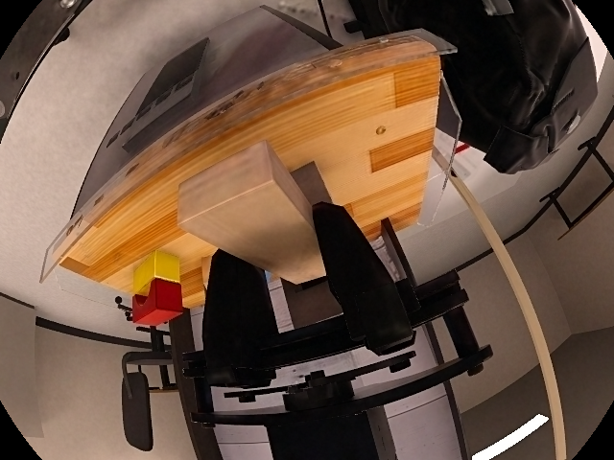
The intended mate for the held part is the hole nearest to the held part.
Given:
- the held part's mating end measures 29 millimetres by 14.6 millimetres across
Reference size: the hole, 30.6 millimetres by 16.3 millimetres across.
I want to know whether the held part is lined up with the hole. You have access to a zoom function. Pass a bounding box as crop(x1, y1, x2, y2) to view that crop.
crop(140, 140, 370, 370)
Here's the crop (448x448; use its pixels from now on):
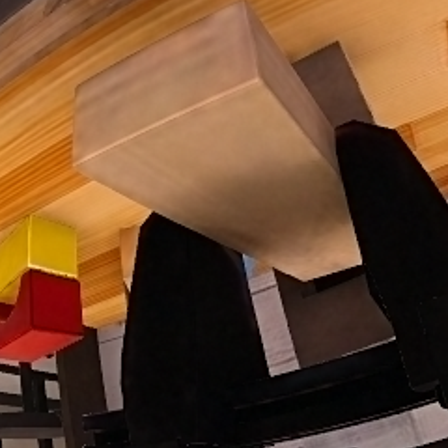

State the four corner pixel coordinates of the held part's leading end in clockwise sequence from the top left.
(293, 236), (385, 206), (399, 252), (304, 282)

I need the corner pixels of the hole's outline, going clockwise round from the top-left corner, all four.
(288, 250), (379, 210), (398, 259), (302, 299)

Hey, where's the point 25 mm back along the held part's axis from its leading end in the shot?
(317, 224)

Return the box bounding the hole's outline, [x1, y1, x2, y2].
[288, 210, 398, 299]

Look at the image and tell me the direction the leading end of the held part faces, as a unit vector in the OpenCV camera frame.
[0.30, 0.34, 0.89]

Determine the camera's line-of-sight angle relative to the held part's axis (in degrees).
19

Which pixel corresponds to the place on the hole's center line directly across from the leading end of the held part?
(339, 253)

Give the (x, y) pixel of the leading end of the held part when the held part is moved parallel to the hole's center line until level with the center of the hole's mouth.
(346, 246)

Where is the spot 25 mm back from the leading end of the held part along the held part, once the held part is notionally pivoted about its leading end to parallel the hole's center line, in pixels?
(310, 217)

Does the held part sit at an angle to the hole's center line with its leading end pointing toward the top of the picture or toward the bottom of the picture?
Up

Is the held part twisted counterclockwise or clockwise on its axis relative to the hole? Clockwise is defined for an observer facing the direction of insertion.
Clockwise

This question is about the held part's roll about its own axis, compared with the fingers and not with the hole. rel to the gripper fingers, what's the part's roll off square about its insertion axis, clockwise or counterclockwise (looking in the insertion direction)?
clockwise

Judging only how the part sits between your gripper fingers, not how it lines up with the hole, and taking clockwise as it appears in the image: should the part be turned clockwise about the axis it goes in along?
No

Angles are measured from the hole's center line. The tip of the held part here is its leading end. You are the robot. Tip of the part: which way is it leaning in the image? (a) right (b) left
b

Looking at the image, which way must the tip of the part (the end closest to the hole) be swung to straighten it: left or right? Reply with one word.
right

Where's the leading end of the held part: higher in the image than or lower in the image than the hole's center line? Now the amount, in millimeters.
2.4 mm higher

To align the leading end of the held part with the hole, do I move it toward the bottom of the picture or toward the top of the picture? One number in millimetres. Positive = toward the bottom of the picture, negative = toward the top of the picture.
2.4

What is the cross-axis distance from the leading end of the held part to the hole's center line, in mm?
3.0
